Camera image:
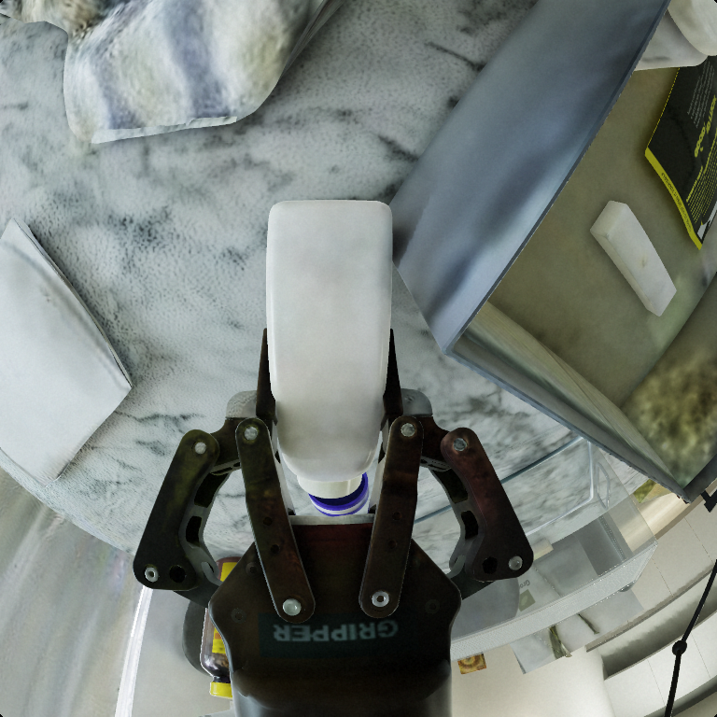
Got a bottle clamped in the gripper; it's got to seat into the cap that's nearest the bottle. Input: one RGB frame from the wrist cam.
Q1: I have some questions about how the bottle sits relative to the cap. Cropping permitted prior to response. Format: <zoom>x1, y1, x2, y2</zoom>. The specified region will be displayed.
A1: <zoom>130, 230, 520, 620</zoom>
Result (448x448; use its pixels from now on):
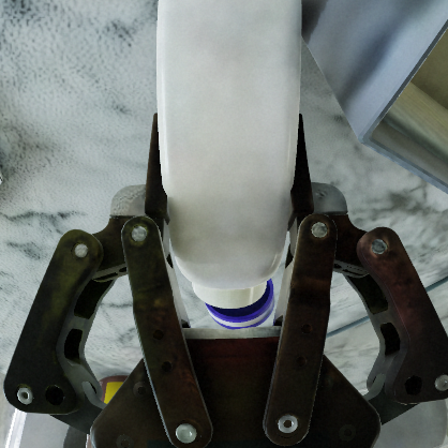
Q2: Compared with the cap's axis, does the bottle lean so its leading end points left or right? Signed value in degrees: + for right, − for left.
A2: -11.3
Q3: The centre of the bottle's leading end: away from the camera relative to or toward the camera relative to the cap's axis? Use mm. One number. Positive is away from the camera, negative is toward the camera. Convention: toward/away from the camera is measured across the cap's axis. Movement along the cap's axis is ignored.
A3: -15.9
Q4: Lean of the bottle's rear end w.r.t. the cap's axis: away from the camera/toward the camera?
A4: away
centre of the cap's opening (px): x=237, y=289
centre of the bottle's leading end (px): x=229, y=282
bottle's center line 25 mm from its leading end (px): x=228, y=240
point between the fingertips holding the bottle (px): x=227, y=123
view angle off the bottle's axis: 46.5°
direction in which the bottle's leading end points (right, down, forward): [-0.04, 0.91, 0.41]
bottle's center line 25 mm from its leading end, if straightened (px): x=219, y=249
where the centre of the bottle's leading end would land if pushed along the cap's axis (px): x=239, y=314
